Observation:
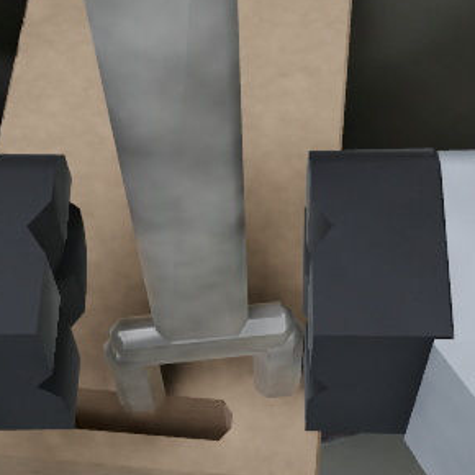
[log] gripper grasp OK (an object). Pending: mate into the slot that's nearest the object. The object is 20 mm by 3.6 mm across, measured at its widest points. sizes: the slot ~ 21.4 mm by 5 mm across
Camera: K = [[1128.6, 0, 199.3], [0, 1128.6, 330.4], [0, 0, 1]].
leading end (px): [210, 393]
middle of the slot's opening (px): [139, 413]
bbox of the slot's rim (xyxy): [44, 385, 234, 441]
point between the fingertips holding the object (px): [190, 180]
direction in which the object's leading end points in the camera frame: [0.05, 0.41, 0.91]
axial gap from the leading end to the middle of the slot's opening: 3.0 mm
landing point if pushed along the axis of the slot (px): [211, 402]

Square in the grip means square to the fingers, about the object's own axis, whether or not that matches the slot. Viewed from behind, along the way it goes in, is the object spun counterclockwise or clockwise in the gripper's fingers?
counterclockwise

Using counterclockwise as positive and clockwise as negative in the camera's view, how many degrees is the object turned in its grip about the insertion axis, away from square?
+7°

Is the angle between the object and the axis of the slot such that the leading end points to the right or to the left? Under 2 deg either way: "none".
none

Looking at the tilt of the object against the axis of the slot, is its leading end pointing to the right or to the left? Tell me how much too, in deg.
left, 1 deg

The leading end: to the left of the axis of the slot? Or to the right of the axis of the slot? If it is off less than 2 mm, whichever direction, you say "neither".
right

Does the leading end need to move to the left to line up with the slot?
yes

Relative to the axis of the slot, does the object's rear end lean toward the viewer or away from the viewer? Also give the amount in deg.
0 deg

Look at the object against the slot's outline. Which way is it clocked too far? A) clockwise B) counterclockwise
B

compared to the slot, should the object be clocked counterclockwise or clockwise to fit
clockwise
